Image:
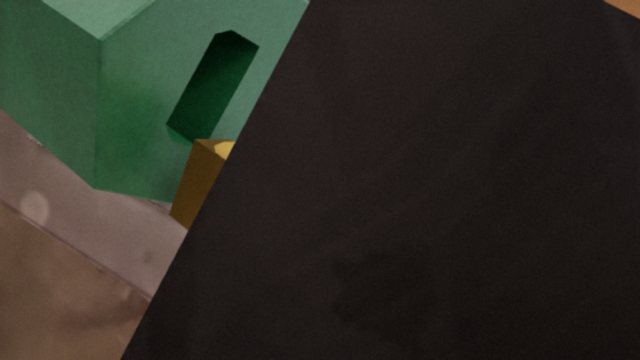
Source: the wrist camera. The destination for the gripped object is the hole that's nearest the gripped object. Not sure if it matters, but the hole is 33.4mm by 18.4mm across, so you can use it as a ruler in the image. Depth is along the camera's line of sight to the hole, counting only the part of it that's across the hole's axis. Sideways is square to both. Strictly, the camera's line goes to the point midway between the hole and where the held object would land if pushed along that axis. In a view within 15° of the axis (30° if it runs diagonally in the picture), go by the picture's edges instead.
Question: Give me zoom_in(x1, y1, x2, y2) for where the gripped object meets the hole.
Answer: zoom_in(30, 0, 390, 360)
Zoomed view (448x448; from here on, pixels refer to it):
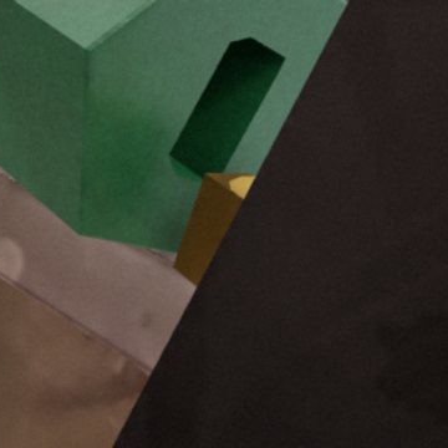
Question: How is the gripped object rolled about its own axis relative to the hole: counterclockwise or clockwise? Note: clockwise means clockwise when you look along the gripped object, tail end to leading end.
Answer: Counterclockwise
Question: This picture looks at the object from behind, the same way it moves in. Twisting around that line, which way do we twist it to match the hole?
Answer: Clockwise.
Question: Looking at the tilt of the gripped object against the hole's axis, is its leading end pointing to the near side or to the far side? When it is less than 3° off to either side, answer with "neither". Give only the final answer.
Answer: neither
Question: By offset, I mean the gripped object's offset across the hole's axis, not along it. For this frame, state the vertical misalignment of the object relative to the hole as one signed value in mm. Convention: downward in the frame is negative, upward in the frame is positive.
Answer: -21 mm
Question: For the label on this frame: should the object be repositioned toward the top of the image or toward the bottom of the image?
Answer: Top
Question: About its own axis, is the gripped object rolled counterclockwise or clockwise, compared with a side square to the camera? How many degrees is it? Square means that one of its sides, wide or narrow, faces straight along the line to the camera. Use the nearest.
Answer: Counterclockwise, 28.0°
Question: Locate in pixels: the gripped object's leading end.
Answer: (211, 219)
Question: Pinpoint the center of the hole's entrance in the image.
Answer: (225, 112)
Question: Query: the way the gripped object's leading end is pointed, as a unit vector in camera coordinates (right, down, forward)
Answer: [-0.72, -0.48, 0.51]
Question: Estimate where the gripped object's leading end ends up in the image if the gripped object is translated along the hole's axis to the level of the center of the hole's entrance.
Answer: (176, 193)
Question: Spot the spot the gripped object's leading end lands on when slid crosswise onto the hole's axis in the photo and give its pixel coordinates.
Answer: (262, 136)
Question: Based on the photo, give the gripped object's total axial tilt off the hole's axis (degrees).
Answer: 1.6°
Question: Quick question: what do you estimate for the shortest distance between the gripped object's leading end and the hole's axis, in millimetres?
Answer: 21 mm
